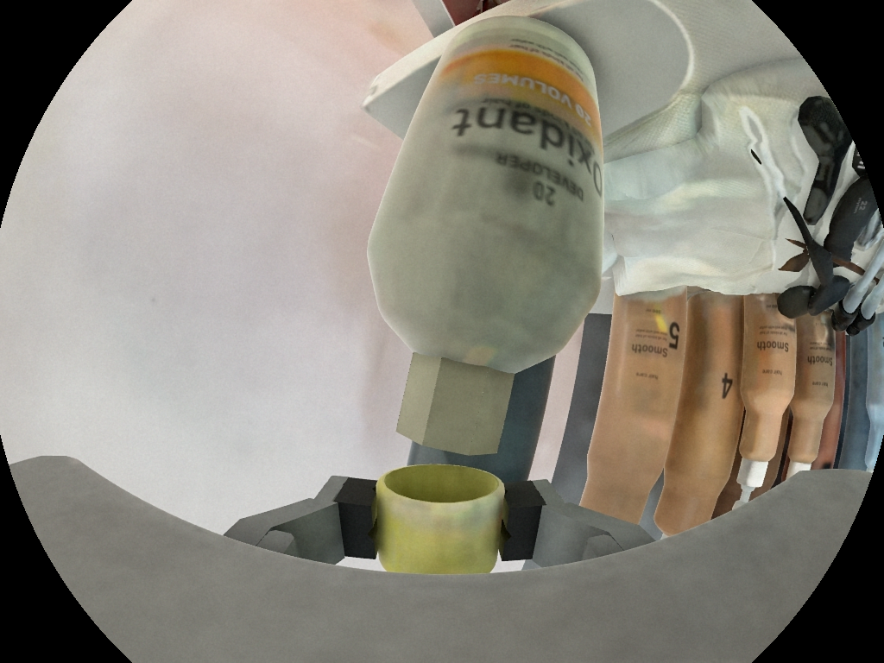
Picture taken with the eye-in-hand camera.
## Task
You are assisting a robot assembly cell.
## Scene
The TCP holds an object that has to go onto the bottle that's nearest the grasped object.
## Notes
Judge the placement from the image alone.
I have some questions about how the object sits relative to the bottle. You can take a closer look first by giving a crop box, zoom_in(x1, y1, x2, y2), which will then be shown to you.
zoom_in(370, 390, 570, 590)
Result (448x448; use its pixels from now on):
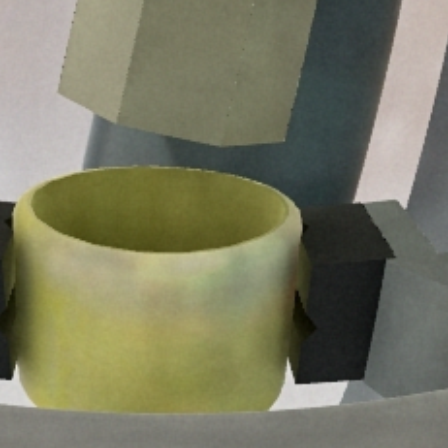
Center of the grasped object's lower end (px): [158, 203]
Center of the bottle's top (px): [172, 110]
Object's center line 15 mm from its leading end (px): [154, 311]
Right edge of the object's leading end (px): [302, 206]
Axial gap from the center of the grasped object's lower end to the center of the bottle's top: 10.9 mm
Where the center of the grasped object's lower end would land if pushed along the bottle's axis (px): [178, 117]
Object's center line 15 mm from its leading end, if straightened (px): [132, 308]
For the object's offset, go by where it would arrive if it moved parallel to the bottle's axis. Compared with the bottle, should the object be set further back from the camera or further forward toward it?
Further back
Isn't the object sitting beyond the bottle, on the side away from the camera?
No
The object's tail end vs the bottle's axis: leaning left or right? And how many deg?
10.5 degrees right
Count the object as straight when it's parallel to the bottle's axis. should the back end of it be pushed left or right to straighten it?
left
